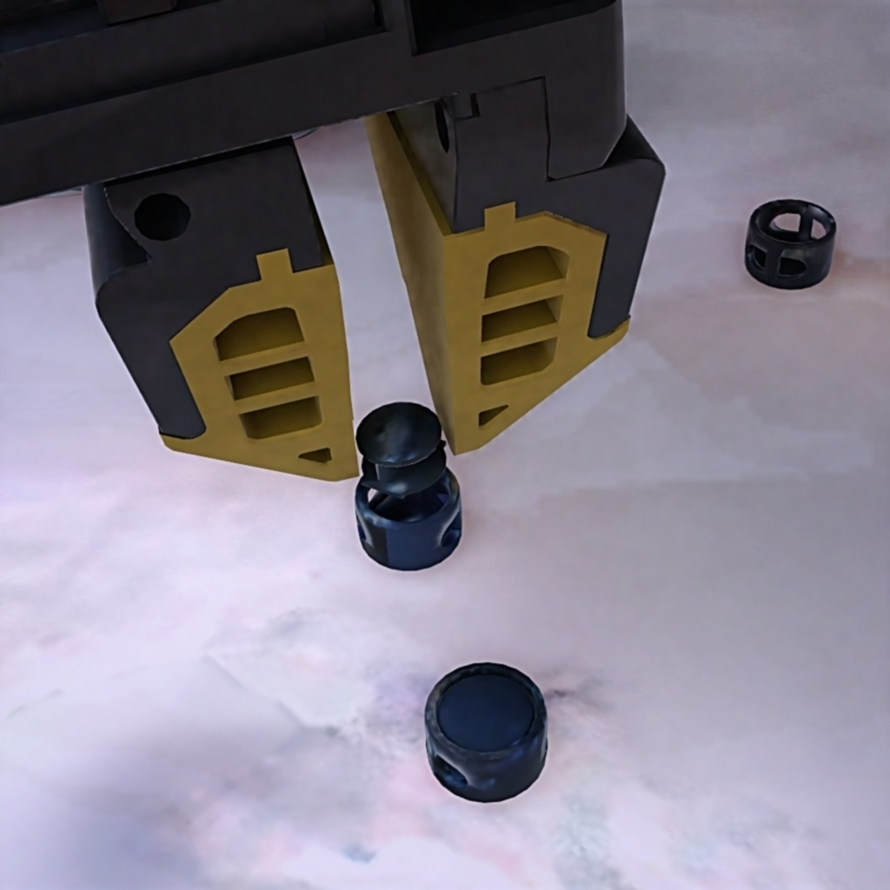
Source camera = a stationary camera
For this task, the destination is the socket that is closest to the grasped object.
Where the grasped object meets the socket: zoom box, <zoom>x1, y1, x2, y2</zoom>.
<zoom>310, 390, 480, 560</zoom>
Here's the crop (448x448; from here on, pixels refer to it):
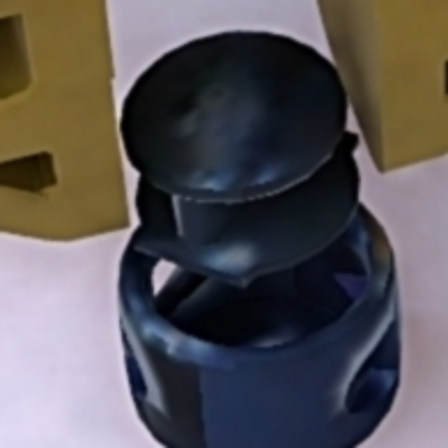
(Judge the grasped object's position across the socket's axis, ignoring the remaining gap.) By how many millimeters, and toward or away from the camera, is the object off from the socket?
3.1 mm away from the camera.
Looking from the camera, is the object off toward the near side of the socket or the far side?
Far side
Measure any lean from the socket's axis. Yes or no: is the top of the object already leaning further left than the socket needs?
yes
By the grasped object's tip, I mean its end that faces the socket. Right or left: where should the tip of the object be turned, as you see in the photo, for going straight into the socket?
left
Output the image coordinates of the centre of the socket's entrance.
(255, 261)
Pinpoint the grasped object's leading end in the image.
(249, 198)
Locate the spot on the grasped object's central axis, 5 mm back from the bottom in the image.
(237, 137)
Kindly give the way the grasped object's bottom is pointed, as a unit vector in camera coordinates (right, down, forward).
[0.11, 0.72, 0.69]
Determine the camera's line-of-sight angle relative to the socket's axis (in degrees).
45.5 deg
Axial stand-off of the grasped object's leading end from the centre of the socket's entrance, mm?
2.2 mm
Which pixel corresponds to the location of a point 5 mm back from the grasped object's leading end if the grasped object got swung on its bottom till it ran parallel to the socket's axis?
(243, 135)
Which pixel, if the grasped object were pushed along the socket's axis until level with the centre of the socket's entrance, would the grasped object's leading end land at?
(251, 225)
